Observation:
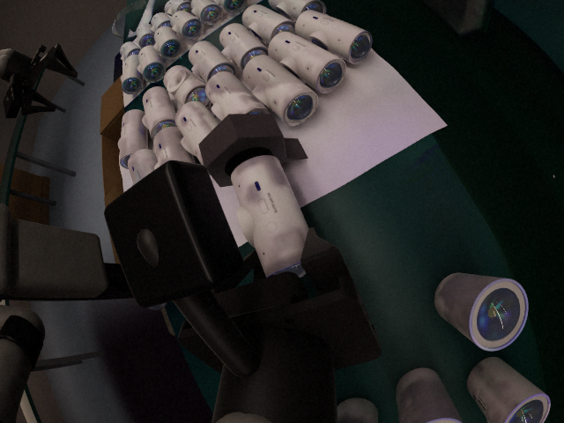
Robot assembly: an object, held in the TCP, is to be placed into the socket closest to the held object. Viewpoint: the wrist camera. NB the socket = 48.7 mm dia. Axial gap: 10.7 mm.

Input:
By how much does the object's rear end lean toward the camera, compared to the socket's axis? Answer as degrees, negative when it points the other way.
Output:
-1
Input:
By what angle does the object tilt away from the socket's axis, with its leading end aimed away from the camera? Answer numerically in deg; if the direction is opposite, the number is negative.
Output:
-1
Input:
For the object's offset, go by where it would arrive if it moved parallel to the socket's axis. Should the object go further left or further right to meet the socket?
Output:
left
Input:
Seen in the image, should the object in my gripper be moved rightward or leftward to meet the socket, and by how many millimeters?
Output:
Leftward, 2.9 mm
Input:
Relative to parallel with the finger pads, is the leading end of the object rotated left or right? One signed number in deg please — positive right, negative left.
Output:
-4
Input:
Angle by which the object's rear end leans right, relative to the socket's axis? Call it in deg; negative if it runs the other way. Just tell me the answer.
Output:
-1
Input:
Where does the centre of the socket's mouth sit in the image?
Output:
[249, 163]
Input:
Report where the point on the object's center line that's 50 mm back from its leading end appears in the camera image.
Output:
[274, 218]
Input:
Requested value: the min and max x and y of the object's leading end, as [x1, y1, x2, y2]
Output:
[230, 154, 278, 183]
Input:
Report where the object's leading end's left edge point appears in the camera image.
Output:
[231, 179]
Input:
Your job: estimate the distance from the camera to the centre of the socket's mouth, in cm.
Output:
24.3 cm
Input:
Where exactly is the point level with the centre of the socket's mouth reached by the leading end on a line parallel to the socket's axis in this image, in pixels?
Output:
[251, 161]
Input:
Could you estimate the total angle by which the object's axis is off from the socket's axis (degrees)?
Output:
1°
